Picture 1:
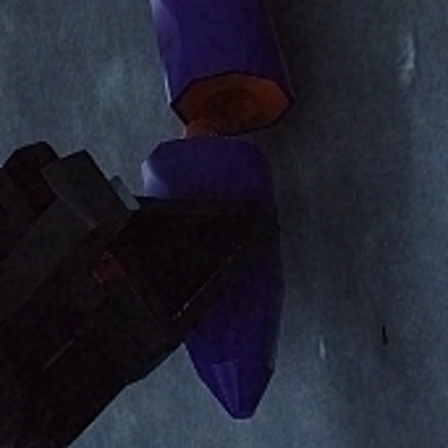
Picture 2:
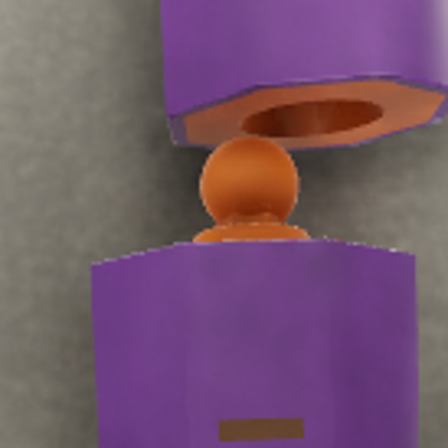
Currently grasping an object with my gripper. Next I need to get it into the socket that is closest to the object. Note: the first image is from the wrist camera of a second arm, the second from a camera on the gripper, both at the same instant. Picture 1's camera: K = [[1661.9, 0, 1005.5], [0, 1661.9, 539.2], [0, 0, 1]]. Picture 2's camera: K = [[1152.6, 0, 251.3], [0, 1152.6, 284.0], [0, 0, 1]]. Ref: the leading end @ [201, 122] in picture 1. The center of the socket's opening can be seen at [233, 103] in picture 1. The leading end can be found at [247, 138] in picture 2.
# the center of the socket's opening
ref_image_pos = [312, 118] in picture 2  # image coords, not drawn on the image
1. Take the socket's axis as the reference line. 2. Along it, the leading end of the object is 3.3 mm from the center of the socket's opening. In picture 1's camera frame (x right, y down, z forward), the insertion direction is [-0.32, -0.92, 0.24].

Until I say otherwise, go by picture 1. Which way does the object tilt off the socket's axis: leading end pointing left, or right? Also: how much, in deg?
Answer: right, 5 degrees

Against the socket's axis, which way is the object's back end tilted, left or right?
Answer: left
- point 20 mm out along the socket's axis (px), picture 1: [247, 159]
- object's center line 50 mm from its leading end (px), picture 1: [221, 266]
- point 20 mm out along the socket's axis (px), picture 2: [328, 285]
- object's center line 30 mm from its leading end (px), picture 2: [257, 406]
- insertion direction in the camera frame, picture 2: [-0.09, -0.99, 0.09]
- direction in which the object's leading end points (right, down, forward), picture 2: [-0.03, -0.99, 0.15]
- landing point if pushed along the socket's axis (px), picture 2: [245, 109]
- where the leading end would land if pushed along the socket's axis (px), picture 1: [199, 113]

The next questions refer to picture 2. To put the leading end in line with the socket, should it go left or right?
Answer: right

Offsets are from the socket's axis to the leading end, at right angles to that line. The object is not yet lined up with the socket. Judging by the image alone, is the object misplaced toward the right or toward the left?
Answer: Toward the left
